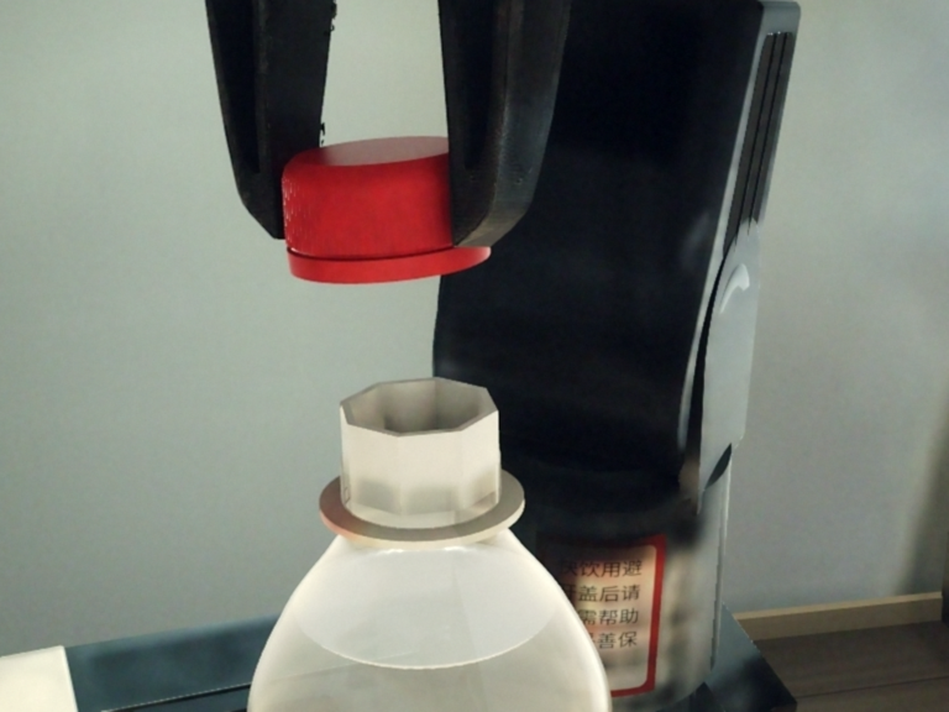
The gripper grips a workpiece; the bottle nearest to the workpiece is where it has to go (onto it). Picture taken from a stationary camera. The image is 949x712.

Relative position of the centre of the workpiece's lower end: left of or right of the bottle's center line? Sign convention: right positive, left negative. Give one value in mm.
-3.4
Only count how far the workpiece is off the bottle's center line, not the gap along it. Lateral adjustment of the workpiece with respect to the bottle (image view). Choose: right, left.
Right
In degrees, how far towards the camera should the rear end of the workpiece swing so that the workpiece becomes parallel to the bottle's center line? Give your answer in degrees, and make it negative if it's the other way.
6
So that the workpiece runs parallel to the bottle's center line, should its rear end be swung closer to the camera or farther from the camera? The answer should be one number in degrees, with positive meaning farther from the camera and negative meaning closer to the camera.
-6
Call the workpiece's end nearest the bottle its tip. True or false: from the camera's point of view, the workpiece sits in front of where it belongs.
True
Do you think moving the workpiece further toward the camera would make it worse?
Yes
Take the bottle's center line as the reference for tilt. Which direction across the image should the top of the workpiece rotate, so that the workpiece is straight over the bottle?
Right
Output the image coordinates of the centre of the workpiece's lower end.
(390, 260)
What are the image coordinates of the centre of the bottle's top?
(417, 405)
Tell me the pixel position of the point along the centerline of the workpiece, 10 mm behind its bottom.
(383, 196)
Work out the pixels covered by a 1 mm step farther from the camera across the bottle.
2.4
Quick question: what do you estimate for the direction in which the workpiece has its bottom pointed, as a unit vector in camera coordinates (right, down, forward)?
[0.08, 0.96, 0.26]
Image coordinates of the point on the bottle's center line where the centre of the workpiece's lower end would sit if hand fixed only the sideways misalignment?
(412, 255)
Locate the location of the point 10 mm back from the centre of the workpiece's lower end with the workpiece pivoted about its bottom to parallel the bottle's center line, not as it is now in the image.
(387, 197)
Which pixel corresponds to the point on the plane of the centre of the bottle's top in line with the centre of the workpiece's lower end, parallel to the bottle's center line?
(396, 412)
